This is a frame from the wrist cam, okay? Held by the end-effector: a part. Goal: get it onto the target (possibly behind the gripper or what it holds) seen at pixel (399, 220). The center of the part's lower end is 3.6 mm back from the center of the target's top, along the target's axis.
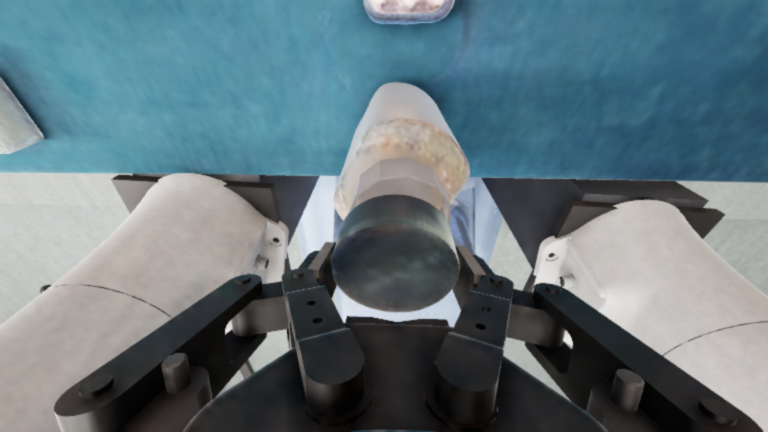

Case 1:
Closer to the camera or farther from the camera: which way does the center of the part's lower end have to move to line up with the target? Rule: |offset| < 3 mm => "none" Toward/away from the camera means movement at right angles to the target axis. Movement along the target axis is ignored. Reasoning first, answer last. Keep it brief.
Leading end at [395, 241], target at [399, 220]
Gap along the axis ≈ 3.6 mm
Pushed straight on, it lands at [395, 237]
Its miss has a component of 16.7 px farther from the camera
Scale that way ≈ 1.45 px/mm
Offset = 16.7 / 1.45 = 11.5 mm
Answer: Closer

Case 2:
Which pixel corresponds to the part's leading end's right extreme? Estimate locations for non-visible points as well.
[451, 240]

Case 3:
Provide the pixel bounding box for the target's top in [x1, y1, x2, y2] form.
[349, 174, 450, 257]

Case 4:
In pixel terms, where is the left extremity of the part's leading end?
[340, 242]

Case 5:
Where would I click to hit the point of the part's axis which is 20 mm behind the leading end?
[394, 268]
